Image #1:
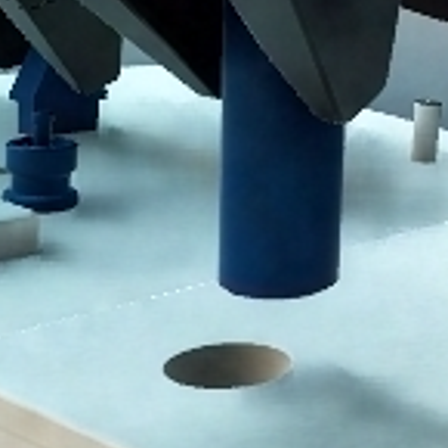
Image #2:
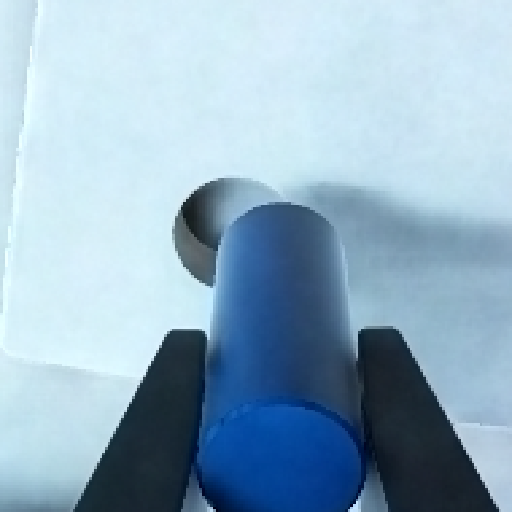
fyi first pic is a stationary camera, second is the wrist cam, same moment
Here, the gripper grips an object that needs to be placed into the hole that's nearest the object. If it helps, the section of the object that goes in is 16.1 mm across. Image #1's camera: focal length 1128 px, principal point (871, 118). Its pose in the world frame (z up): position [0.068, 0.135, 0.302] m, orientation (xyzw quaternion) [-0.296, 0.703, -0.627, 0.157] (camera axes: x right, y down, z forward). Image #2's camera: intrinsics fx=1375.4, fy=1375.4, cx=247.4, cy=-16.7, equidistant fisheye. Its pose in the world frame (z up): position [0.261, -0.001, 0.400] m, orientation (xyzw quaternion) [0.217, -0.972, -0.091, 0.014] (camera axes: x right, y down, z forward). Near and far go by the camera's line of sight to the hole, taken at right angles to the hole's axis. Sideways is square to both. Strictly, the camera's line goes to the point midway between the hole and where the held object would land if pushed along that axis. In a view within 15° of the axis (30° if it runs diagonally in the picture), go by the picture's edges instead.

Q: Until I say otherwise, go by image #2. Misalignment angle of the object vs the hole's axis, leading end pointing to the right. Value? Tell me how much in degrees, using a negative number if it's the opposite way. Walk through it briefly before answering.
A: Leading end at (280, 259)
30 mm back along its center line: (282, 374)
If it were straight, that would be at (283, 365)
The difference has a component of 1.0 px to the left
At about 9.45 px/mm, that's 1.0 / 9.45 = 0.1 mm
Its rear end leans asin(0.1 / 30) = 0° that way
Answer: 0
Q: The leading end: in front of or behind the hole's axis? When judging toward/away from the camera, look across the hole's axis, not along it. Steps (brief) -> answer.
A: Image #2: leading end at (280, 259), hole at (235, 235)
Image #1: leading end at (279, 280), hole at (229, 364)
Let g be the gap along the axis, d the offset away from image #2's camera, and s the offset to the right in image #2
s ≈ 6.0 mm
In image #2 it looks 2.7 mm out along the axis: 0.36 g + 0.93 d - 0.04 s = 2.7
In image #1 it looks 11.8 mm out along the axis: 0.92 g - 0.29 d - 0.26 s = 11.8
Solving: g = 13.8 mm, d = -2.2 mm
Answer: in front
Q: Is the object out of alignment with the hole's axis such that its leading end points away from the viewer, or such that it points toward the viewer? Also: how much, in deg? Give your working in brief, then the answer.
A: Leading end at (280, 259)
30 mm back along its center line: (282, 374)
If it were straight, that would be at (283, 365)
The difference has a component of 9.1 px away from the viewer
At about 8.34 px/mm, that's 9.1 / 8.34 = 1.1 mm
Its rear end leans asin(1.1 / 30) = 2° that way, so its leading end points toward the viewer
Answer: 2 deg toward
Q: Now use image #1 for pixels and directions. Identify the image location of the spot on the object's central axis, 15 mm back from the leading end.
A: (282, 183)
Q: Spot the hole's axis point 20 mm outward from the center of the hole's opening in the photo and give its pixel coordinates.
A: (237, 235)
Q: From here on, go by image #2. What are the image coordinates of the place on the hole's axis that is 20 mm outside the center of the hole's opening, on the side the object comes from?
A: (232, 293)
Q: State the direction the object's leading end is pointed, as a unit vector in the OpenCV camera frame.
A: [0.02, -0.22, 0.98]
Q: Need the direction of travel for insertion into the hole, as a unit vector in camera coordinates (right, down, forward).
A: [0.01, -0.18, 0.98]
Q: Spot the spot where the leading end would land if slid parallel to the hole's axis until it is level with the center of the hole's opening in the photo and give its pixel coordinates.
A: (279, 221)
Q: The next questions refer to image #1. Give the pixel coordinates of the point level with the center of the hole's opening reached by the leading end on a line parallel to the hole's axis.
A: (273, 368)
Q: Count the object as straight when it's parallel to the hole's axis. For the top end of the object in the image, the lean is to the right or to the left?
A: left
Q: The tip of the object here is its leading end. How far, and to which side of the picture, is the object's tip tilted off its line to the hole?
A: 2° to the right
